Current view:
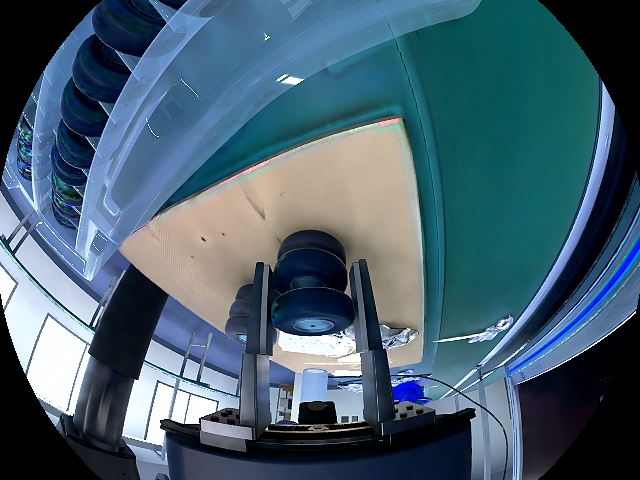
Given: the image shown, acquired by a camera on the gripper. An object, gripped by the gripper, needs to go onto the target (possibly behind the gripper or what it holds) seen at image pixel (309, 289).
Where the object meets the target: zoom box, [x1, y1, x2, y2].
[230, 220, 380, 370]
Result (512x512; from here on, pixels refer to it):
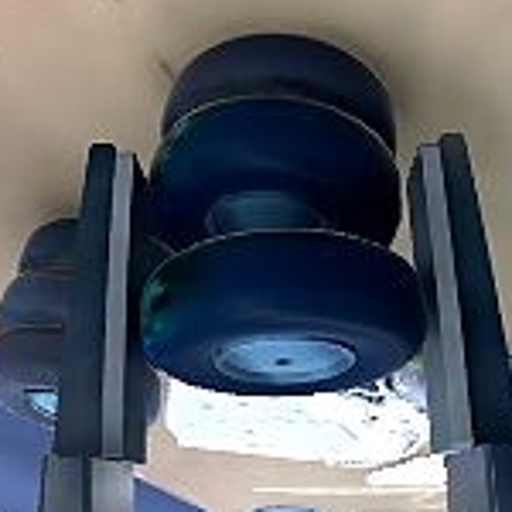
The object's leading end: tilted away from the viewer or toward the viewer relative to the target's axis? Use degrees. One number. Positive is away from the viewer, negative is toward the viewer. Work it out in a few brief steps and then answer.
If it were straight, the object would be seen about 61° from end-on
It's seen about 66° from end-on
Its back end leans 66 - 61 = 5° away from the viewer, so its leading end points toward the viewer
Final answer: -5
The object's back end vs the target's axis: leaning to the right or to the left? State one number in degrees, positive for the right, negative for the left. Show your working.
Leading end at [281, 282]
10 mm back along its center line: [284, 340]
If it were straight, that would be at [276, 338]
The difference has a component of 7.5 px to the right
At about 6.58 px/mm, that's 7.5 / 6.58 = 1.1 mm
Its back end leans asin(1.1 / 10) = 6° that way, so its leading end points to the left
Final answer: +6
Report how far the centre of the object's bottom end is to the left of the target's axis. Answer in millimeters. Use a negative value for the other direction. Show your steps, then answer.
Leading end at [281, 282], target at [270, 238]
Gap along the axis ≈ 9.2 mm
Pushed straight on, it lands at [286, 234]
Its miss has a component of 15.2 px to the right
Scale that way ≈ 6.01 px/mm
Offset = 15.2 / 6.01 = 2.5 mm
Final answer: -2.5
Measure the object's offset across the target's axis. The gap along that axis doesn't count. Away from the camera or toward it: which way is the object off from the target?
toward
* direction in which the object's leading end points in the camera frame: [-0.05, -0.76, 0.65]
